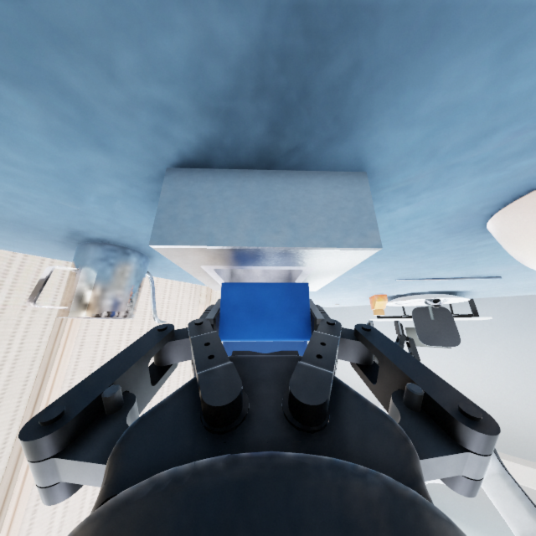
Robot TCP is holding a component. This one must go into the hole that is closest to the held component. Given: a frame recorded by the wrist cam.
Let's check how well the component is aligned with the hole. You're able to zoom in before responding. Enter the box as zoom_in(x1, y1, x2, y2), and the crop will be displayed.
zoom_in(200, 230, 380, 410)
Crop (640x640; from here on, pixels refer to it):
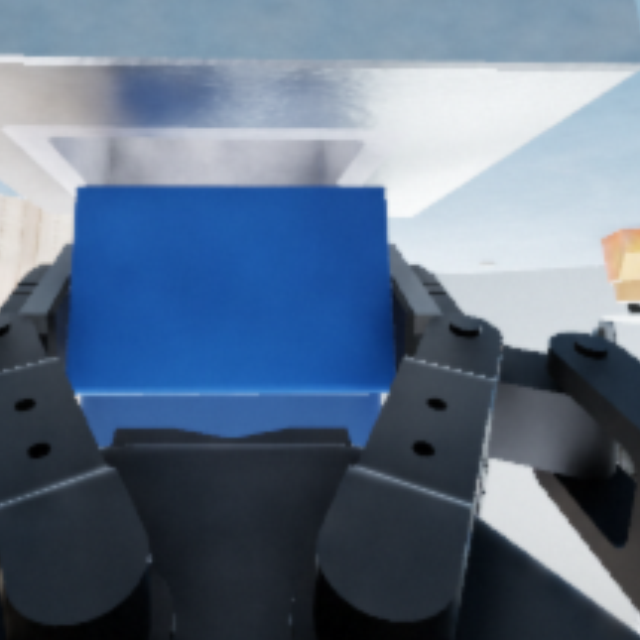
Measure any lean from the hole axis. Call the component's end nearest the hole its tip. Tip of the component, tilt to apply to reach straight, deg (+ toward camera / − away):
-5.3°
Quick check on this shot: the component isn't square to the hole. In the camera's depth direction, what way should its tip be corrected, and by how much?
Away from the camera, 5.3°
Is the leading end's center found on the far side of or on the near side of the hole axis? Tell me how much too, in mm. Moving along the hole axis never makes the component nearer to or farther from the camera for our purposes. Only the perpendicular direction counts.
Unclear from this view: probably between 1 mm to the far side and 14 mm to the far side. A closer look or another angle would help.
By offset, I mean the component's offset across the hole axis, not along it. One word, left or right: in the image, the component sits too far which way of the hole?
right
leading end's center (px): [230, 202]
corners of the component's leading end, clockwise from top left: [73, 185], [388, 185], [335, 214], [124, 214]
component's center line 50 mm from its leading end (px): [230, 418]
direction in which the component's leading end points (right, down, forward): [0.00, -0.98, 0.22]
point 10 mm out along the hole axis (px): [209, 217]
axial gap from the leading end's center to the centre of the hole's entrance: 5 mm
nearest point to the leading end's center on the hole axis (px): [210, 199]
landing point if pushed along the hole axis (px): [231, 181]
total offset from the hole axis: 6 mm
